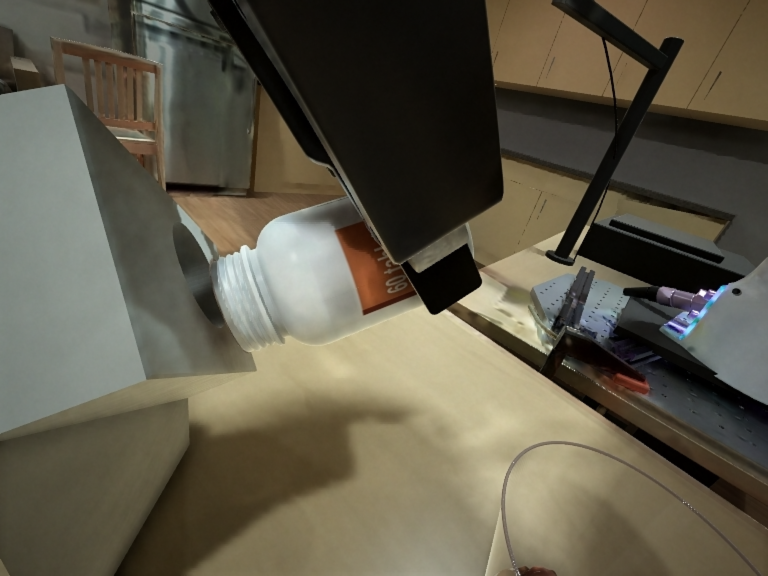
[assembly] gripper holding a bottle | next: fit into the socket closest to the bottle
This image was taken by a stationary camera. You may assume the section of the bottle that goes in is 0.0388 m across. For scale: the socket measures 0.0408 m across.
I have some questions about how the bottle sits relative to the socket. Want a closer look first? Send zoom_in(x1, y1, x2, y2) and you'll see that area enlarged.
zoom_in(130, 130, 450, 450)
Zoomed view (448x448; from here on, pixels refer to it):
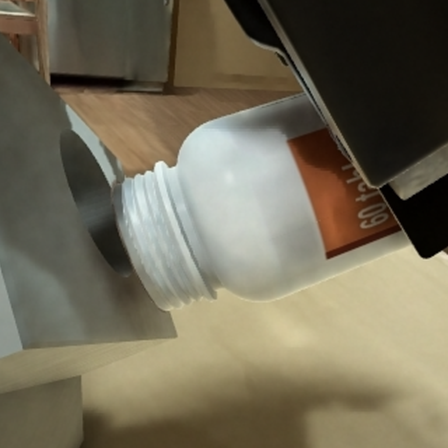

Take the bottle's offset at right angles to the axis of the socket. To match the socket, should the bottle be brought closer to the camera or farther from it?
Farther

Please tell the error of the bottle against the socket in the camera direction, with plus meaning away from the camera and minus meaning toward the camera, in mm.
-5.3 mm

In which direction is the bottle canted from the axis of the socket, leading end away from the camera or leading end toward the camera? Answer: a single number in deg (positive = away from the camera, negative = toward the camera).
0.7

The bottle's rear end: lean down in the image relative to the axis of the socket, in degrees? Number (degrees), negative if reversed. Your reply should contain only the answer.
-0.9
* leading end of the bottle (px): [142, 247]
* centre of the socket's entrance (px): [100, 203]
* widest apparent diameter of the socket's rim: 161 px
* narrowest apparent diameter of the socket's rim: 39 px
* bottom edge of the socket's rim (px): [129, 275]
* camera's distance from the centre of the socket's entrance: 14.1 cm
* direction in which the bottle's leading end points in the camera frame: [-0.91, 0.35, -0.22]
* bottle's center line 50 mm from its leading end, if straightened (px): [322, 186]
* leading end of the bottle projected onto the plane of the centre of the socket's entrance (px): [116, 256]
